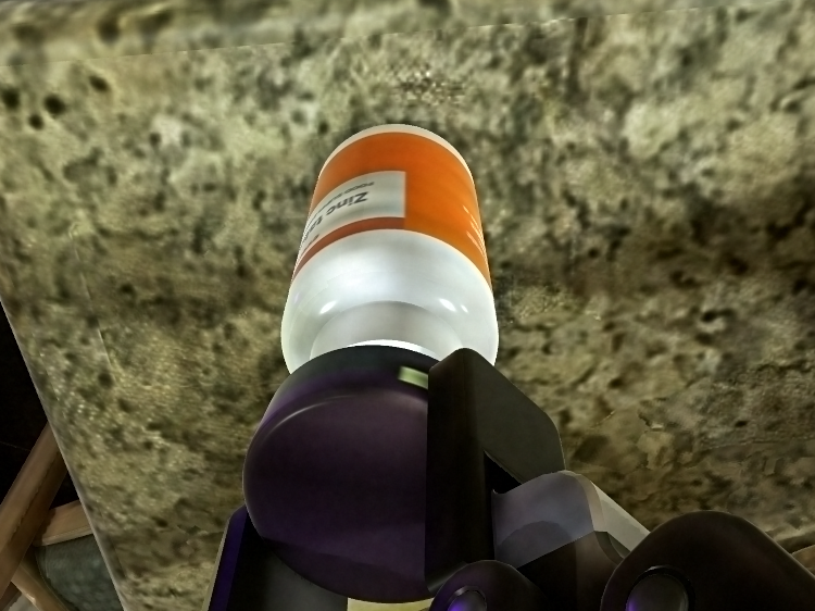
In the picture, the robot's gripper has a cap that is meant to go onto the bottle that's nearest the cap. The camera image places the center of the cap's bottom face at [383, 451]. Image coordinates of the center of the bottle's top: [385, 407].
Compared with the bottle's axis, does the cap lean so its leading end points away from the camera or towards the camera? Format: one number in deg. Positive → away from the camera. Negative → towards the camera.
7
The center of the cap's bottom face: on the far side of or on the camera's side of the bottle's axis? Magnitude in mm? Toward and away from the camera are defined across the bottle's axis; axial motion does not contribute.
16.3 mm to the camera's side
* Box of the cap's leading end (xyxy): [264, 343, 507, 546]
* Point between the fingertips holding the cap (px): [383, 462]
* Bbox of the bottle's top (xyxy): [304, 340, 469, 467]
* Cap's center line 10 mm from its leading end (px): [373, 491]
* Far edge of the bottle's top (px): [382, 467]
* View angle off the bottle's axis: 41 degrees
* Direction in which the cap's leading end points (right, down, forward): [0.18, -0.42, 0.89]
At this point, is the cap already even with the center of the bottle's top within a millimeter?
No
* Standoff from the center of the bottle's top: 29.7 mm
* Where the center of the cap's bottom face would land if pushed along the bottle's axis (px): [387, 342]
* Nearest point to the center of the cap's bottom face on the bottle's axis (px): [380, 520]
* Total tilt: 10 degrees
